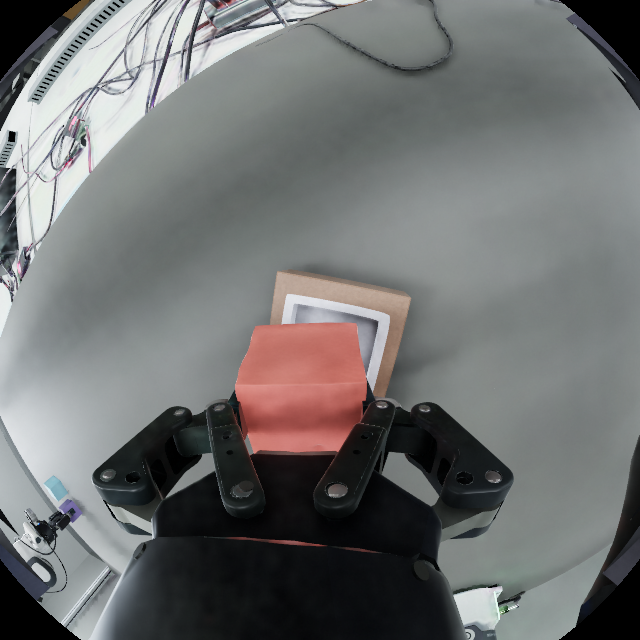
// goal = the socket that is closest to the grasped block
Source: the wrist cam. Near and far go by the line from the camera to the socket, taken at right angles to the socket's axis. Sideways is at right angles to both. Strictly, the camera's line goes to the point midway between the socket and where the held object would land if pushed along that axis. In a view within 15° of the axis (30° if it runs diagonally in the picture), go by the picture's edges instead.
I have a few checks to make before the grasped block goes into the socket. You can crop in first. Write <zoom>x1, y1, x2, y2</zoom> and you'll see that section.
<zoom>200, 290, 420, 510</zoom>
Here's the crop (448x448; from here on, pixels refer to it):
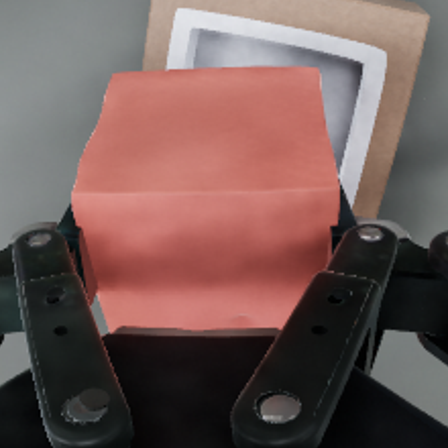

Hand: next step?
Tilt the grasped block's tail end 15.2 degrees left and 8.0 degrees to the near side, pivoting on its leading end. Twist it 10.2 degrees clockwise, as seen from its tail end. Move the grasped block 9.5 mm right and 4.6 mm to the near side. Then guide it straight in.

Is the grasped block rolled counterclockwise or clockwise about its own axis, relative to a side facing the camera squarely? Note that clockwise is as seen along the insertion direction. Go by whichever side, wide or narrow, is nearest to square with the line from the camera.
counterclockwise
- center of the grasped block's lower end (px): [220, 149]
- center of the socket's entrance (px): [263, 123]
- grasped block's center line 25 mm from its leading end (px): [219, 198]
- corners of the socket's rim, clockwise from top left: [189, 24], [371, 61], [332, 214], [167, 176]
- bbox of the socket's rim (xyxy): [167, 24, 371, 214]
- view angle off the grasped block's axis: 35.1 degrees
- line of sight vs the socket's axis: 20.5 degrees
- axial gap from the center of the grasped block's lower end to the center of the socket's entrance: 27.5 mm
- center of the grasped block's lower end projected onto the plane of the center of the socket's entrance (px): [235, 122]
